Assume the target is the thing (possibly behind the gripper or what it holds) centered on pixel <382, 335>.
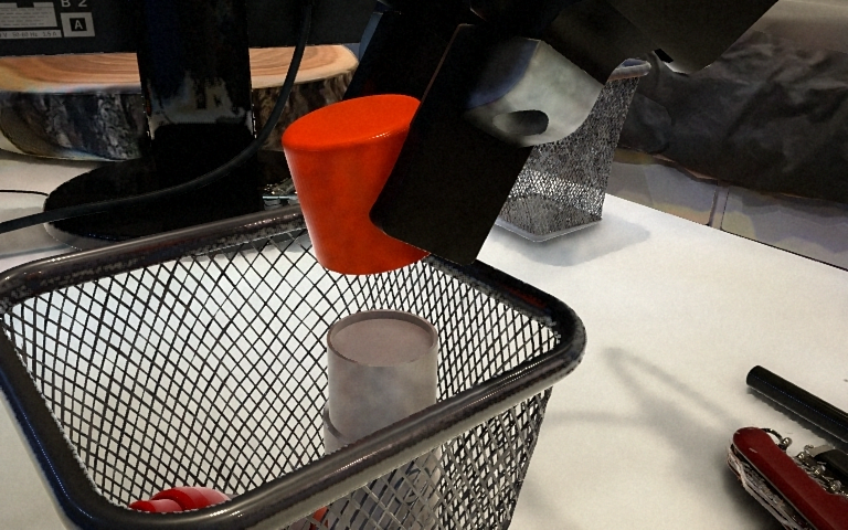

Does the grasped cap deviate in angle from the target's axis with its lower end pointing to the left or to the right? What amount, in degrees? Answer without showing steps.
13° right
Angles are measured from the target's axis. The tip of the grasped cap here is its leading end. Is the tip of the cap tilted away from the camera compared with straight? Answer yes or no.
yes
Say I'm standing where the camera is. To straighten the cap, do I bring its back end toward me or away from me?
Away
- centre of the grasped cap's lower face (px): [382, 238]
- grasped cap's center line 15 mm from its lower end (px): [365, 170]
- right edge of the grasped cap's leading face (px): [449, 225]
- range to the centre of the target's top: 15.0 cm
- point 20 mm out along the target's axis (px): [382, 248]
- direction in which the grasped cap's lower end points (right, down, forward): [0.19, 0.85, 0.50]
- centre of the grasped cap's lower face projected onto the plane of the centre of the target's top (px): [382, 334]
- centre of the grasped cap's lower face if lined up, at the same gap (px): [382, 239]
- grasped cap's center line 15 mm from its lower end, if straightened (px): [382, 166]
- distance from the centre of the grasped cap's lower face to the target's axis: 0.5 mm
